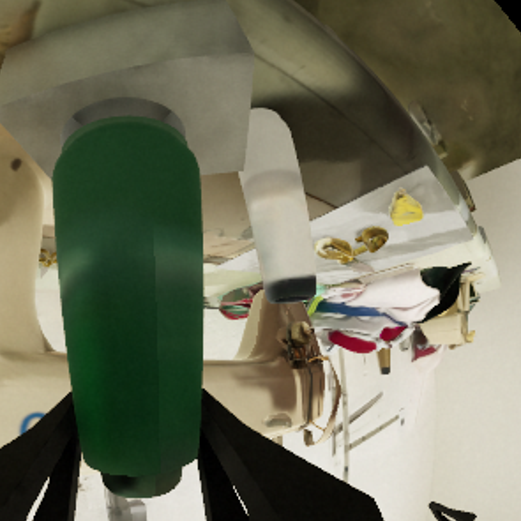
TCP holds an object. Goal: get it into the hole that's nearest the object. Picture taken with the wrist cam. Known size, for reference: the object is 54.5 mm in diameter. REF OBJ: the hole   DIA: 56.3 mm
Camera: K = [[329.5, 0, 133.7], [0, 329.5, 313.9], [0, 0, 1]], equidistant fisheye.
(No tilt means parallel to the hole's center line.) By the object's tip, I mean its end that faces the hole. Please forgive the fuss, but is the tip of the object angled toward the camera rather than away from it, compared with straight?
Yes

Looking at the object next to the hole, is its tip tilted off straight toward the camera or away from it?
Its tip is tilted off toward the camera.

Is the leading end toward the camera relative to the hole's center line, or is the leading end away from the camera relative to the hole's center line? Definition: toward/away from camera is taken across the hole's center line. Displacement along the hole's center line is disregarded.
Toward

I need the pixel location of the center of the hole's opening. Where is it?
x=123, y=141

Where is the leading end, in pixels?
x=124, y=155

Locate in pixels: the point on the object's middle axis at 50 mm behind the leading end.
x=131, y=281

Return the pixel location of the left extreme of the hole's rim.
x=61, y=147

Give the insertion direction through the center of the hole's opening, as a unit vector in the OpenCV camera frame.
[-0.06, -0.98, 0.17]

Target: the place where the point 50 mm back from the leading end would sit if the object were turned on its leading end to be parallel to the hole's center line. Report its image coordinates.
x=132, y=279

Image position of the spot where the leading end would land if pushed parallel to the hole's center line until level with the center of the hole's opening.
x=122, y=120
